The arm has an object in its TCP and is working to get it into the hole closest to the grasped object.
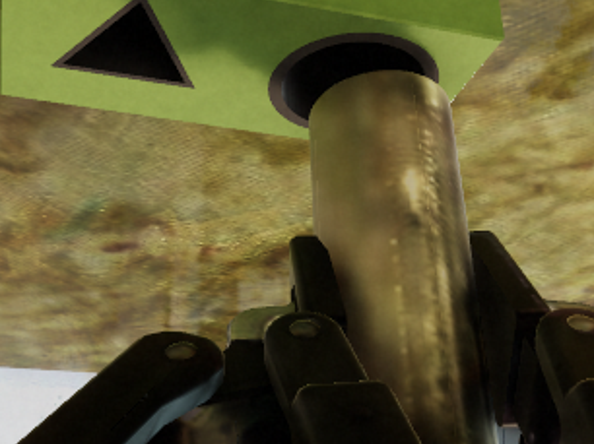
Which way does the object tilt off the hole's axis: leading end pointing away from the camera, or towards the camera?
away

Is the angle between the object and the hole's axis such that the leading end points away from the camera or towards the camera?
away

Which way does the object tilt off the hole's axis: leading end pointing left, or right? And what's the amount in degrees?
left, 1°

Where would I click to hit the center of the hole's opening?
(352, 87)

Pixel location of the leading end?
(378, 115)

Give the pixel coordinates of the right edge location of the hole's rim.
(425, 80)

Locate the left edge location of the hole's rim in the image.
(281, 94)

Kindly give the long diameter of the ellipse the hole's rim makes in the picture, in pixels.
144 px

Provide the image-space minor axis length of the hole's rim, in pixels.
84 px

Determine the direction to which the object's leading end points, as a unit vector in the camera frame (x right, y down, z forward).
[0.01, -0.88, 0.47]

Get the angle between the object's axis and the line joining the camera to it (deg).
52°

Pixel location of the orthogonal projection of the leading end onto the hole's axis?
(354, 117)

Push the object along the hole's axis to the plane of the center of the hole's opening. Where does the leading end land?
(376, 85)
